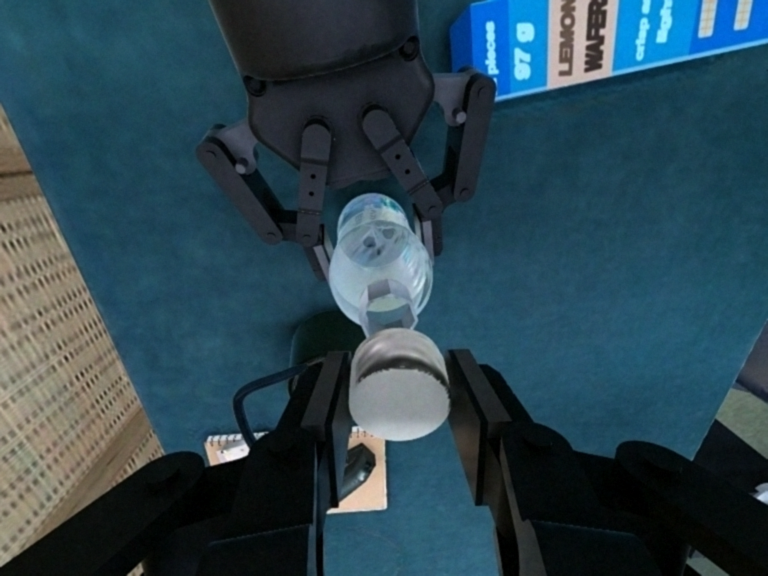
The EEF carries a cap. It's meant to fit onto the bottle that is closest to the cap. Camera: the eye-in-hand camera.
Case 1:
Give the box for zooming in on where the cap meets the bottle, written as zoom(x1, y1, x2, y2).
zoom(280, 250, 480, 450)
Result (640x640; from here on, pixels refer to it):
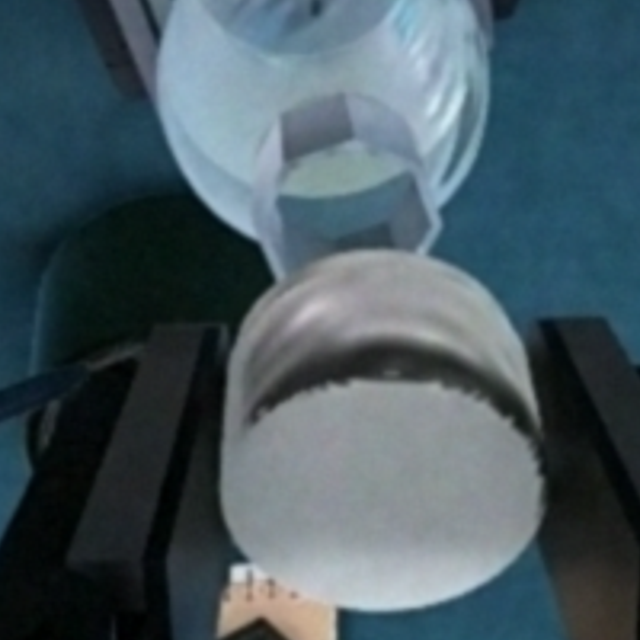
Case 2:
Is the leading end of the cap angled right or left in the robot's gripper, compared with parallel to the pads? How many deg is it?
0°
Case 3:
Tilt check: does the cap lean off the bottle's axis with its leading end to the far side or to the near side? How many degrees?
Near side, 1°
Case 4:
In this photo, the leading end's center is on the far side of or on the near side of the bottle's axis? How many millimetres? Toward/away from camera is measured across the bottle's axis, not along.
Near side, 1.6 mm
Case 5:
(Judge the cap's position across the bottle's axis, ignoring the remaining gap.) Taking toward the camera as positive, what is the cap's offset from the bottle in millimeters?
1.6 mm
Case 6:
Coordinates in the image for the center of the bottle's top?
(348, 225)
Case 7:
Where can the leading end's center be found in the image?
(374, 365)
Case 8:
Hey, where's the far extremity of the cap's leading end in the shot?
(392, 469)
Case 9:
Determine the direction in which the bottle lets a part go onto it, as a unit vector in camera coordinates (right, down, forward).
[-0.07, -0.43, 0.90]
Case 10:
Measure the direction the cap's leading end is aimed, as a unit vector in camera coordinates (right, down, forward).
[-0.02, -0.45, 0.89]
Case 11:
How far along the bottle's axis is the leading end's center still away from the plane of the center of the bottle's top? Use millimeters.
31.5 mm
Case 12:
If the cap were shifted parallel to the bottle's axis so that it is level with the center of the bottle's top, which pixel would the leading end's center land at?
(348, 215)
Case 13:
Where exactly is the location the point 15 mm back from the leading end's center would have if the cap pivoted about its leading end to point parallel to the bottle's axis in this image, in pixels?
(392, 467)
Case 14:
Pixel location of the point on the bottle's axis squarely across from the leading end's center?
(374, 377)
